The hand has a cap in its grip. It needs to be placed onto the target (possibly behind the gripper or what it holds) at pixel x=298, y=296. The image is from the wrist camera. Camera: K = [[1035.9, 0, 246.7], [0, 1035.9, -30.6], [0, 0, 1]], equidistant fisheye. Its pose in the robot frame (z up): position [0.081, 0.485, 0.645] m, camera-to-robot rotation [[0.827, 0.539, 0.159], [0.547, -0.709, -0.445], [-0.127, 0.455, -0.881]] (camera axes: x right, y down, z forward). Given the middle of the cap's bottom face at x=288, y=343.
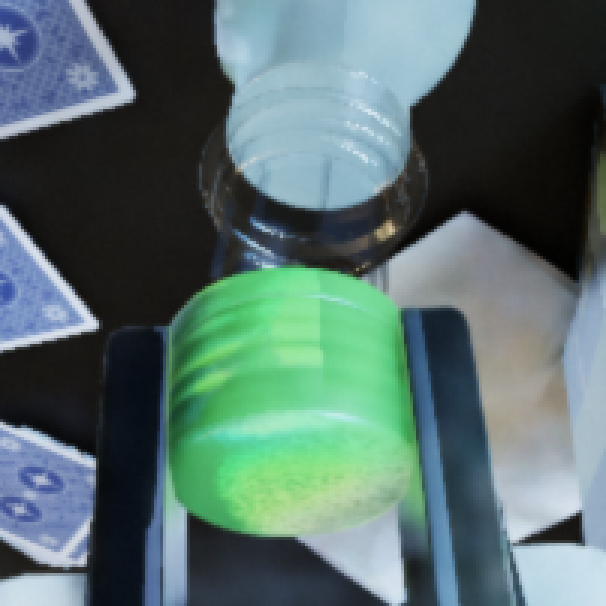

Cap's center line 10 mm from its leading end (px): x=290, y=420
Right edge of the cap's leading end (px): x=407, y=345
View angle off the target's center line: 45°
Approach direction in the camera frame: [0.13, -0.46, 0.88]
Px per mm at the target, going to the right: 8.8
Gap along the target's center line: 8 mm
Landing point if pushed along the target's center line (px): x=295, y=290
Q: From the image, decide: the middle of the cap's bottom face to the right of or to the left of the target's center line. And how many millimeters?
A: 0 mm
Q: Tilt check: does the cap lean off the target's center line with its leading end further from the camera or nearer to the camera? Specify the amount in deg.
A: 4° nearer
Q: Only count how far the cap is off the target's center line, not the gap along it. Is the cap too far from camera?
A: No
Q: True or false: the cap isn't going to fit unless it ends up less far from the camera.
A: False
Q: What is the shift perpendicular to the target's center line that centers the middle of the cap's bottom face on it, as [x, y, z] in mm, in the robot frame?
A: [0.8, -0.6, 0.0]
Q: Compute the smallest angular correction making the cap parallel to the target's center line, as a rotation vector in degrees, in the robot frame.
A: [0, -8, 0]
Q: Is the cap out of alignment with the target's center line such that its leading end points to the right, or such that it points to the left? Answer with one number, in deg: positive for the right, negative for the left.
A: -7
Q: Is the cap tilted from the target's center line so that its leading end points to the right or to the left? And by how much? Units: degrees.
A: 7° left
